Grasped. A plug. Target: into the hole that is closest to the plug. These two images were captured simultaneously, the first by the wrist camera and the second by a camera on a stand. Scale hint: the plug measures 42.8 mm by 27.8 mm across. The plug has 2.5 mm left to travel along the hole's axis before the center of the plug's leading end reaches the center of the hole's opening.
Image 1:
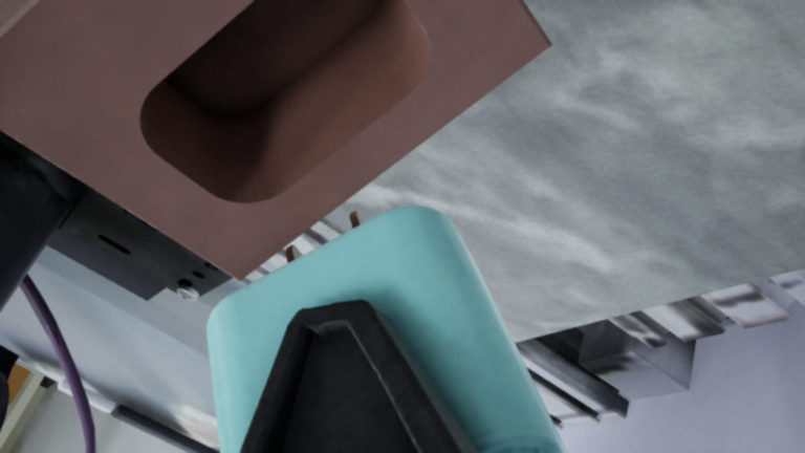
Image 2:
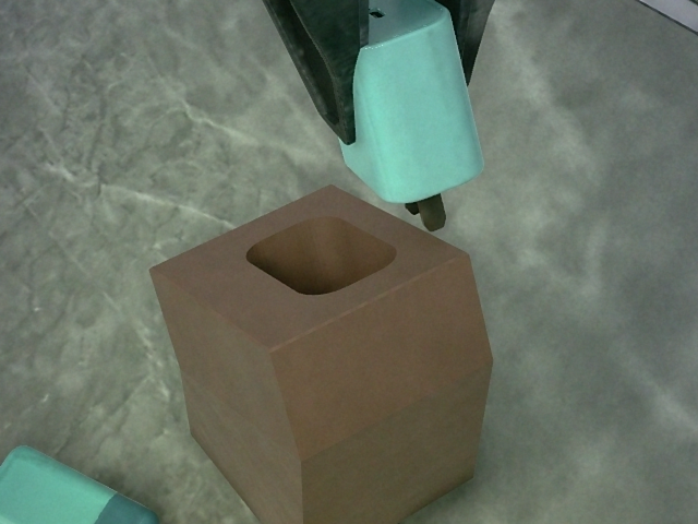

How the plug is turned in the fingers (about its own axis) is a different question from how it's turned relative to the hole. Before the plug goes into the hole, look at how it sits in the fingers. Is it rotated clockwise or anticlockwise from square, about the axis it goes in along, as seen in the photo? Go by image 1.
It's rotated clockwise from square.
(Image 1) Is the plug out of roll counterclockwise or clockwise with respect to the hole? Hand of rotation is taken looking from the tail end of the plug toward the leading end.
Clockwise
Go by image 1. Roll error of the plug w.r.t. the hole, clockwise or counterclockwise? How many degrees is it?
11.3° clockwise
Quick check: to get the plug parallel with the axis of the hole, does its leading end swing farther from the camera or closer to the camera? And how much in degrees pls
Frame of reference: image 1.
0.5° closer
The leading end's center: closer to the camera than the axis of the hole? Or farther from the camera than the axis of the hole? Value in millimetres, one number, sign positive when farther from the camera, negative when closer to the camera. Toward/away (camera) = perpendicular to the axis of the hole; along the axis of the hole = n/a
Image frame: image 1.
29.1
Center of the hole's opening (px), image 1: (288, 90)
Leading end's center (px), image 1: (326, 234)
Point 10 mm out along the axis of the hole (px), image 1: (300, 128)
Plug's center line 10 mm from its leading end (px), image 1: (337, 274)
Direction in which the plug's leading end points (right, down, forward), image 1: [-0.27, -0.65, 0.71]
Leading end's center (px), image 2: (427, 220)
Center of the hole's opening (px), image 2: (319, 254)
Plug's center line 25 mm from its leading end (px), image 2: (405, 133)
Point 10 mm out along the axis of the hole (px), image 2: (310, 220)
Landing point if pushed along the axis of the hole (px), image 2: (429, 229)
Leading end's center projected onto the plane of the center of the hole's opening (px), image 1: (323, 225)
